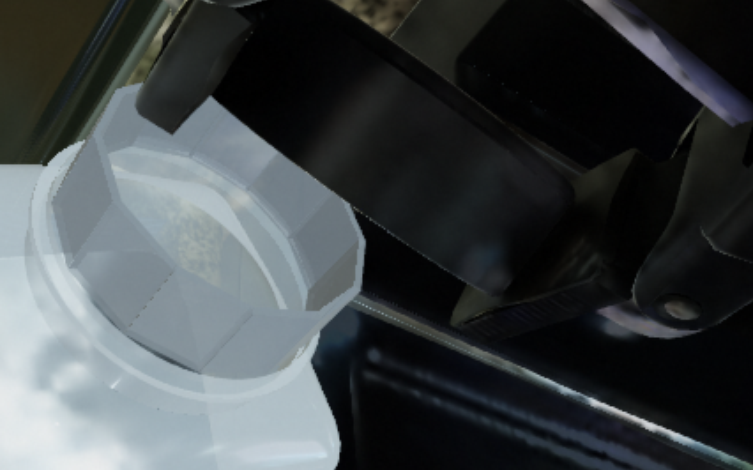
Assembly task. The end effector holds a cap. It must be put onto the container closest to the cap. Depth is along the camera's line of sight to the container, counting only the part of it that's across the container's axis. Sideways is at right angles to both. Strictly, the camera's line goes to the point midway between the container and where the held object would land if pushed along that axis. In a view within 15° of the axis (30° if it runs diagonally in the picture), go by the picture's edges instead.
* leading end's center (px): [351, 190]
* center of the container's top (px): [241, 191]
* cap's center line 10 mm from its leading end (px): [390, 136]
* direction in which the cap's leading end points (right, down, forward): [-0.58, 0.80, 0.16]
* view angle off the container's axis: 55 deg
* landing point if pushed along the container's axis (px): [305, 242]
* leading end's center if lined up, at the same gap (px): [285, 136]
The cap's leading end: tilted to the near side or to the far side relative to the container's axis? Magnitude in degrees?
near side, 28 deg
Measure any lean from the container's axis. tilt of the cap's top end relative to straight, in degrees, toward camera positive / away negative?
-28°
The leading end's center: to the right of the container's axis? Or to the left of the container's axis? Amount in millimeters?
right, 12.9 mm
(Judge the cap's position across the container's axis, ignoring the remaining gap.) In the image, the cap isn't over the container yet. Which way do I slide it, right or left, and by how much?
Left, 12.9 mm
